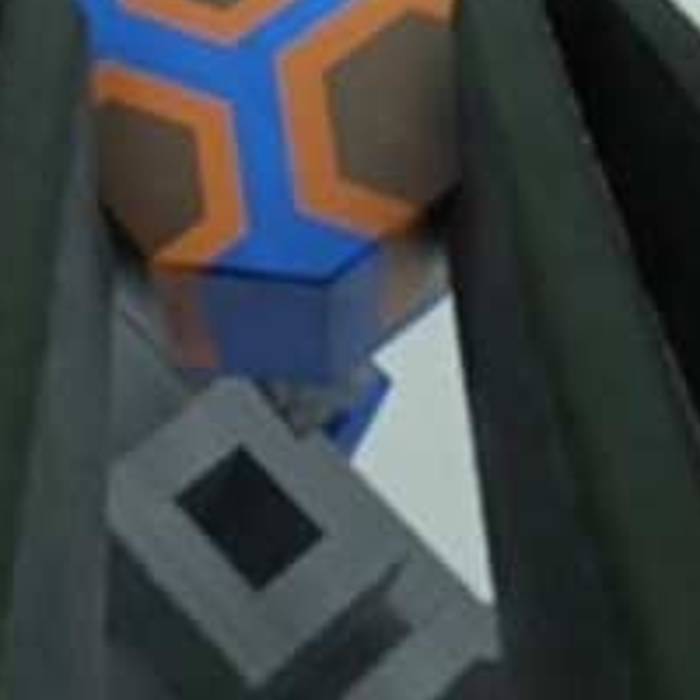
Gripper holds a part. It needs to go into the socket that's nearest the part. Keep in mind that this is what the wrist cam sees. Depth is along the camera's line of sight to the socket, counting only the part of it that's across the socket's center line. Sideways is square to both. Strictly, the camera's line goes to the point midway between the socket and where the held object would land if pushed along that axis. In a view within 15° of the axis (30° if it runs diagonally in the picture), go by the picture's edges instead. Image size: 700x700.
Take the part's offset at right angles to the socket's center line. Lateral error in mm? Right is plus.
-1.5 mm
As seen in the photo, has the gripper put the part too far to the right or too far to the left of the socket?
It has put it too far to the left.
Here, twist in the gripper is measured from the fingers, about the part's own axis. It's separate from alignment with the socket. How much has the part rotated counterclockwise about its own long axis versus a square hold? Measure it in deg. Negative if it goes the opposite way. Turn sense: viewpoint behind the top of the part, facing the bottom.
35
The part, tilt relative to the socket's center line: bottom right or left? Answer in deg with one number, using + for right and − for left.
7
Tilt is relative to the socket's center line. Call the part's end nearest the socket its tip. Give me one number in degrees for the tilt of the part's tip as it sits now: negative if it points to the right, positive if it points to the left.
-7°
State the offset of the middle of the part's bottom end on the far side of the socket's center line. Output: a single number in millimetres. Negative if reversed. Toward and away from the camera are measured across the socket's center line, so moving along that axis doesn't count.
-0.9
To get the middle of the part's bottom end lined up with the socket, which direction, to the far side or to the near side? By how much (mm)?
Far side, 0.9 mm
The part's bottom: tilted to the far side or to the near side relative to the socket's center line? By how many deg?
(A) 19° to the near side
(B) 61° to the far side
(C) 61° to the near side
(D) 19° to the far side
D
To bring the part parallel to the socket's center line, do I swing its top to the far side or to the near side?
Far side
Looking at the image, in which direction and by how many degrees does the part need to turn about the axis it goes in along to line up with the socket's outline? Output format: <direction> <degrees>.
counterclockwise 5
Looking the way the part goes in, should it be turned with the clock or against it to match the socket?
Against it
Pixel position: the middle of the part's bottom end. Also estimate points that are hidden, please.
(297, 360)
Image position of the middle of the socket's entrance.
(249, 517)
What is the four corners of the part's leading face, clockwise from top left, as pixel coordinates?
(215, 339), (295, 278), (380, 382), (298, 445)
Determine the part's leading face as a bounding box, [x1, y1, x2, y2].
[215, 278, 380, 445]
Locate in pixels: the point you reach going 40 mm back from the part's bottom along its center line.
(268, 98)
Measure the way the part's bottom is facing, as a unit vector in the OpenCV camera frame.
[0.03, 0.39, 0.92]
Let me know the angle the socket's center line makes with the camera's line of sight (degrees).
27°
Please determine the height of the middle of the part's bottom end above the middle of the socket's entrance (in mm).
22.1 mm
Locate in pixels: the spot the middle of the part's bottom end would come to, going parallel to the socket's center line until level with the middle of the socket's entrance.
(225, 518)
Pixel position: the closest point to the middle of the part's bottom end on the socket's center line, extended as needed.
(324, 360)
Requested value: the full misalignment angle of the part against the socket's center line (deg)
20°
